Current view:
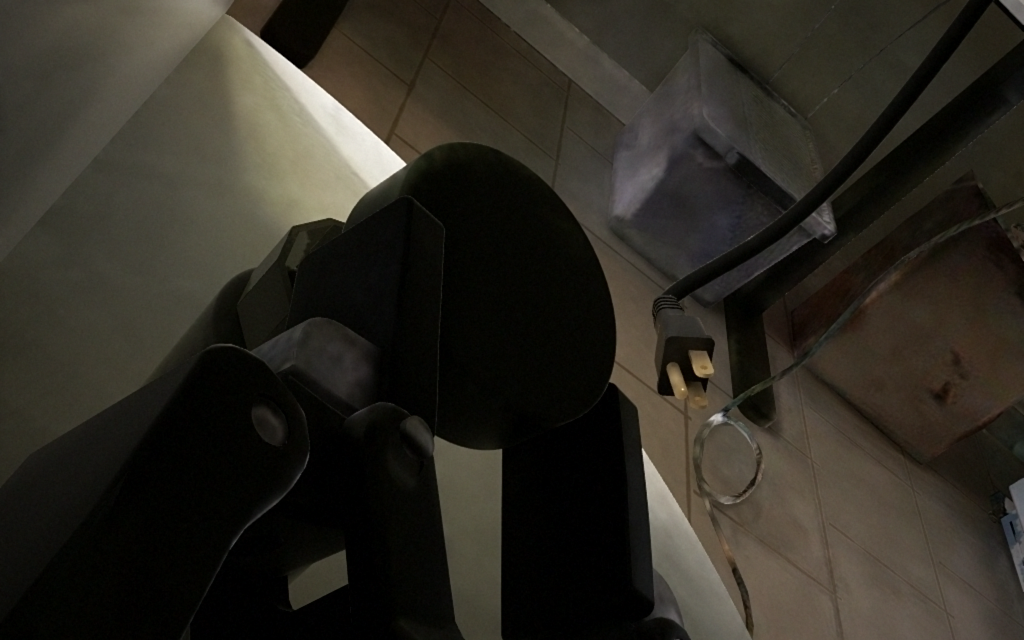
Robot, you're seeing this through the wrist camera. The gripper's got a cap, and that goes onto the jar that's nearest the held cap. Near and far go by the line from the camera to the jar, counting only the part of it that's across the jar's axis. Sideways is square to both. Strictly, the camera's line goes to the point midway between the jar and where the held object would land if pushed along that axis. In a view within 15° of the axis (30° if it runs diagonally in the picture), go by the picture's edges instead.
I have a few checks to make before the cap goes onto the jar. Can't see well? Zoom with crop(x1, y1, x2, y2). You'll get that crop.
crop(250, 0, 790, 540)
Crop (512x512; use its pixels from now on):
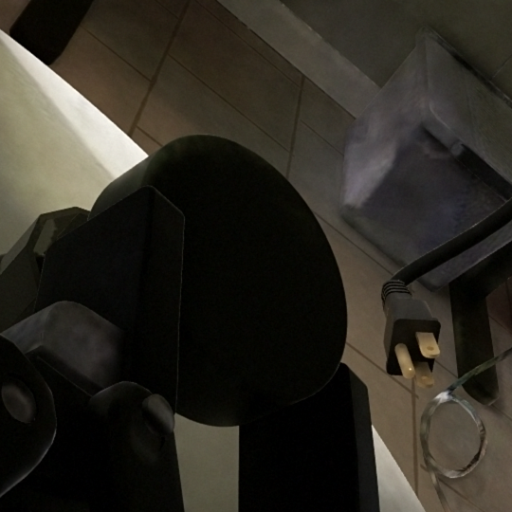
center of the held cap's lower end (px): (191, 296)
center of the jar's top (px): (125, 295)
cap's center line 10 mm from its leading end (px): (233, 273)
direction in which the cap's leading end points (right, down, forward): [-0.69, 0.36, 0.63]
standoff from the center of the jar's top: 10.4 mm
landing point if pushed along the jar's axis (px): (152, 334)
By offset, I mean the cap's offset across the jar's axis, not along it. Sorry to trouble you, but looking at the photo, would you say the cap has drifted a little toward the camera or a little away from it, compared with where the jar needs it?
toward
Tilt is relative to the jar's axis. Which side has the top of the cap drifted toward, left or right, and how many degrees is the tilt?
Right, 11°
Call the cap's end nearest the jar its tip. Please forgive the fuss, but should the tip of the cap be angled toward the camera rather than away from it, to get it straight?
Yes
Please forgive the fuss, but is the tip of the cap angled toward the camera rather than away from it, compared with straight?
No
